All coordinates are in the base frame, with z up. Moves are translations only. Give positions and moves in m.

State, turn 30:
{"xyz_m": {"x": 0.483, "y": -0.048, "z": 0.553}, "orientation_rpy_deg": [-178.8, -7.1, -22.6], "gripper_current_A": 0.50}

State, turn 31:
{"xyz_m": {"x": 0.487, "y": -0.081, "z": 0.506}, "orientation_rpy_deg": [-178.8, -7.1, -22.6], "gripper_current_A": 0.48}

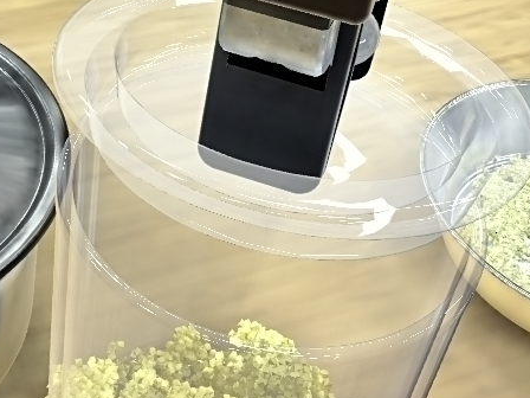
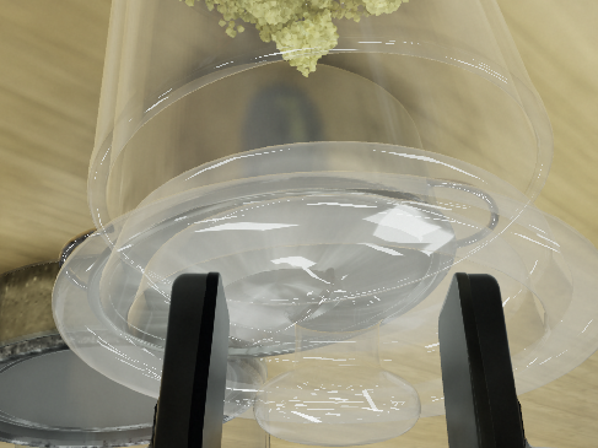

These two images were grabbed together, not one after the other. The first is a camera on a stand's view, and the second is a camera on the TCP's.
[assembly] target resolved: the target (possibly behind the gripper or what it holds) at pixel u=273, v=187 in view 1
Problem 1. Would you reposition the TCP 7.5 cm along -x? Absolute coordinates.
{"x": 0.412, "y": -0.081, "z": 0.506}
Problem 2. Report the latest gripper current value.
0.48 A
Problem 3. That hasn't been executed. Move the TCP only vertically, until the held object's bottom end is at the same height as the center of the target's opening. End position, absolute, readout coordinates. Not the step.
{"x": 0.487, "y": -0.081, "z": 0.494}
